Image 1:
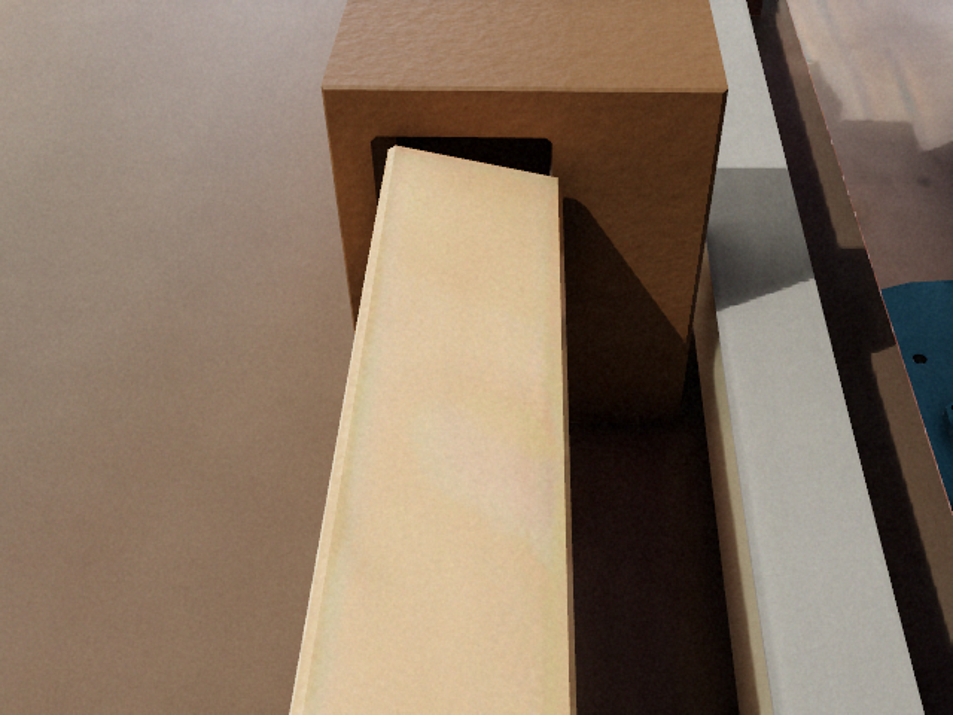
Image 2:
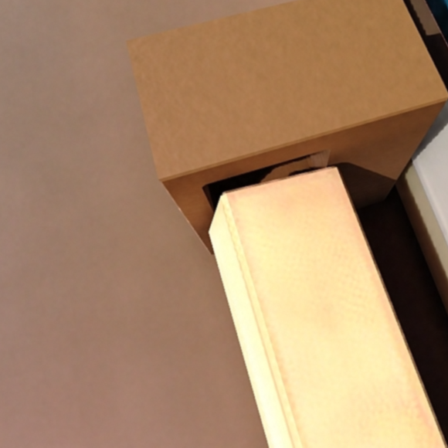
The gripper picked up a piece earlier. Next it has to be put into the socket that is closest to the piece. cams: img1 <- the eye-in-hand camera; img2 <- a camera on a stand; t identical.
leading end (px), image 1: (459, 229)
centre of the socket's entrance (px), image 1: (463, 213)
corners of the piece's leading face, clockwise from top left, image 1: (389, 141), (563, 176), (521, 306), (365, 277)
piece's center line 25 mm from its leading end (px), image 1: (453, 313)
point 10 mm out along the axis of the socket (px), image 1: (460, 243)
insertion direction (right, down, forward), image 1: [0.05, -0.69, 0.72]
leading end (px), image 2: (269, 199)
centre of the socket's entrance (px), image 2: (269, 188)
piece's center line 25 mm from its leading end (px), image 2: (297, 282)
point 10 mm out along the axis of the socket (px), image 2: (279, 220)
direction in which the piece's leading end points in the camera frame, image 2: [-0.33, -0.88, 0.33]
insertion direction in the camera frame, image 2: [-0.32, -0.88, 0.35]
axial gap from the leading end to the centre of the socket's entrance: 2.6 mm
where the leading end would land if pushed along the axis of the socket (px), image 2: (267, 190)
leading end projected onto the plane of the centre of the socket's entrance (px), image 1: (460, 221)
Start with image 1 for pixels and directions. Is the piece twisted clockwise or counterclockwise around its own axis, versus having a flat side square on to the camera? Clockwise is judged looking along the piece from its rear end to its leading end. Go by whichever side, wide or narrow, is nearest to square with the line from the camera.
clockwise
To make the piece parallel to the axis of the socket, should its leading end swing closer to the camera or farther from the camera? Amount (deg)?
1° farther
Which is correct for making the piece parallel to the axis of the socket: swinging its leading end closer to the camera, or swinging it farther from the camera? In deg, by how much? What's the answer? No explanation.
1° farther
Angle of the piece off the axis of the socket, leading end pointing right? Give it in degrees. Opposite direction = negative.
-1
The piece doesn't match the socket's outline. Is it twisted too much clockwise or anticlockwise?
clockwise
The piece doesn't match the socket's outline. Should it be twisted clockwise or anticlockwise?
anticlockwise
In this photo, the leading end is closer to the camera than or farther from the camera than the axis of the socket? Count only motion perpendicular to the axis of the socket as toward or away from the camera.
farther
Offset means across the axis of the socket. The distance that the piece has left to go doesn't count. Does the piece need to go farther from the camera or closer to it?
Closer to the camera, by 2.1 mm.
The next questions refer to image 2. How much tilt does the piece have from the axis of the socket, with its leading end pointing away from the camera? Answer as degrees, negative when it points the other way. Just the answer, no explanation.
-1
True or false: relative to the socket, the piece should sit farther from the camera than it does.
False
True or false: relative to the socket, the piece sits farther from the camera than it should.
True
